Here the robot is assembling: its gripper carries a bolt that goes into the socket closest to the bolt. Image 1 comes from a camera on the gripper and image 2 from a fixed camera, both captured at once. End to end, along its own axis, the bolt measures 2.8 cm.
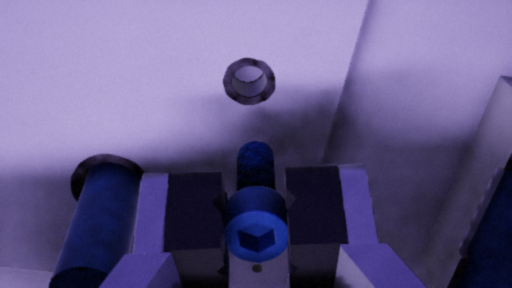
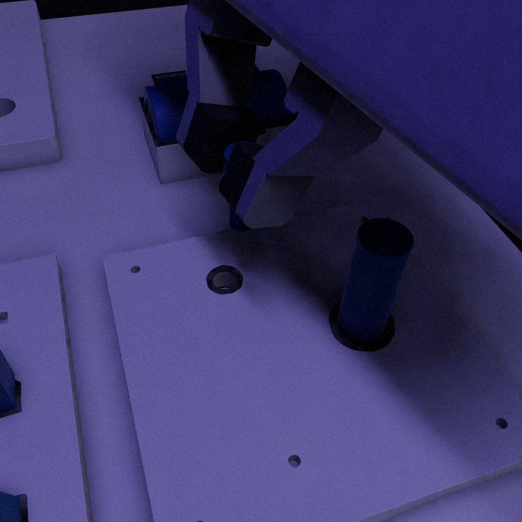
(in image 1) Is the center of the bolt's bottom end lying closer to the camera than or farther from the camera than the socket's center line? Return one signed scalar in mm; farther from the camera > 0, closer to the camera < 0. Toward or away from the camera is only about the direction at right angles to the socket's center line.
6.7

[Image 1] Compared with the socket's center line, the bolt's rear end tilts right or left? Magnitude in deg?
2° left

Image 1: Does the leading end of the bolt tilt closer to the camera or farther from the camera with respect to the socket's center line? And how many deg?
1° closer

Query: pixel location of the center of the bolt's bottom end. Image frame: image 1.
x=255, y=154

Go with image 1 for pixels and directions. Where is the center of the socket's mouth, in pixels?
x=249, y=82

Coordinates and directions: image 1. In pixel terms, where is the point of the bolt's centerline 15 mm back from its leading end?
x=256, y=195

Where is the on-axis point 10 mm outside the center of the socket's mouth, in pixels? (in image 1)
x=250, y=100

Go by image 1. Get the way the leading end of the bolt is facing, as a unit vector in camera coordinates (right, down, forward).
[-0.01, -0.53, 0.85]

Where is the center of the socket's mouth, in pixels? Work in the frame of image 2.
x=224, y=279

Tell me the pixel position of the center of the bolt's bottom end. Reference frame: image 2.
x=241, y=223

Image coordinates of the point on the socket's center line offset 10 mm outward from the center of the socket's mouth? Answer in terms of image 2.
x=224, y=260

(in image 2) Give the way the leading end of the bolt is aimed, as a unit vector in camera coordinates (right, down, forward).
[-0.07, 0.66, 0.75]

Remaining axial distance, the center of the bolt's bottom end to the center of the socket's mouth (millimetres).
23.7 mm

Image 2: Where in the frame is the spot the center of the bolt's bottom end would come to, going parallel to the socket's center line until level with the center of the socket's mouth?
x=241, y=272

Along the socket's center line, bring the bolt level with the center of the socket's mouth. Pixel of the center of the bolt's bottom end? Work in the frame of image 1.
x=251, y=105

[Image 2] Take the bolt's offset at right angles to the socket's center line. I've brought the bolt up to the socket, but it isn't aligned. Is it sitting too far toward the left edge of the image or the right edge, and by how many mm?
The right edge, 5.8 mm

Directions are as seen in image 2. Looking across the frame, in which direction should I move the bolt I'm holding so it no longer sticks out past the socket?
To the left.
